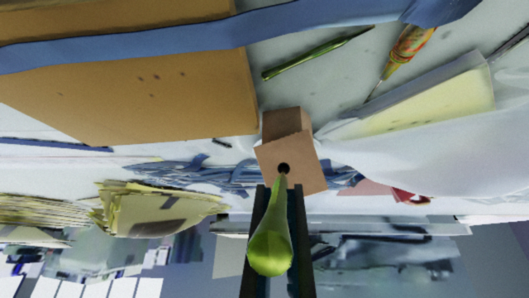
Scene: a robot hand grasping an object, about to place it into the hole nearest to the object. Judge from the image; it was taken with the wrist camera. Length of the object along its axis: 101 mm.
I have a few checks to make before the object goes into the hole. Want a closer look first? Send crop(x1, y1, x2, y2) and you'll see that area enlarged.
crop(220, 100, 320, 200)
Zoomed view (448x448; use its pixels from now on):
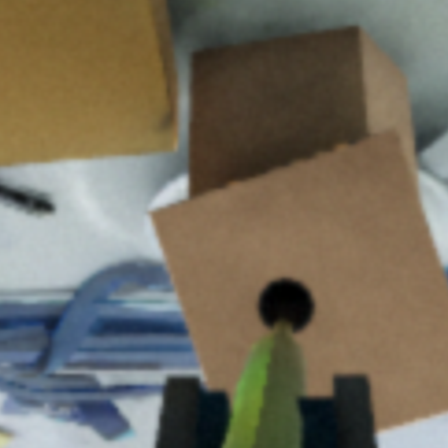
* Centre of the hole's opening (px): [285, 306]
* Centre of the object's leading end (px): [282, 329]
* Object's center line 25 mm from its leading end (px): [276, 361]
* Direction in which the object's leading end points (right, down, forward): [0.13, -0.05, 0.99]
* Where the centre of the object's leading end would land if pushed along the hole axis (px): [284, 307]
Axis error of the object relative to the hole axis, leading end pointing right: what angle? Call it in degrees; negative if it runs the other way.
0.6
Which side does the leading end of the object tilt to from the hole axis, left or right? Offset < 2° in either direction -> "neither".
neither
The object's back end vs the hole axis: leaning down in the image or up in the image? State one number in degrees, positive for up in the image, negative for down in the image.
-0.3
